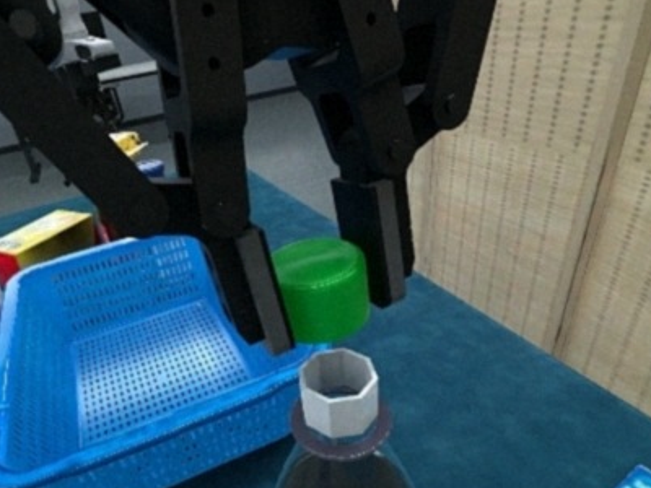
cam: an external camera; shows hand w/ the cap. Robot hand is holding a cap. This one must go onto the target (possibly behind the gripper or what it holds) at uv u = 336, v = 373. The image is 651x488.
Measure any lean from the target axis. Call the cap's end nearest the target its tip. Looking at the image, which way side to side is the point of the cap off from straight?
Right
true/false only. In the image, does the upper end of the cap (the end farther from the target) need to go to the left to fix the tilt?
false
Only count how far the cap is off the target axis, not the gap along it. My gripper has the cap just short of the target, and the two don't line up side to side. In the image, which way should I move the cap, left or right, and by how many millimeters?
Right, 4 mm
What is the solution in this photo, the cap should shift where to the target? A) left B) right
B
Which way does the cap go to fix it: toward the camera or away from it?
Toward the camera, 9 mm.
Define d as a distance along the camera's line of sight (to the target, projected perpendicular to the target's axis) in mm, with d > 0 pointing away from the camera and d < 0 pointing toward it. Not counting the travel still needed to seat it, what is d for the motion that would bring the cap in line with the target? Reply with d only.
-9
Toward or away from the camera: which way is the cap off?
Away from the camera
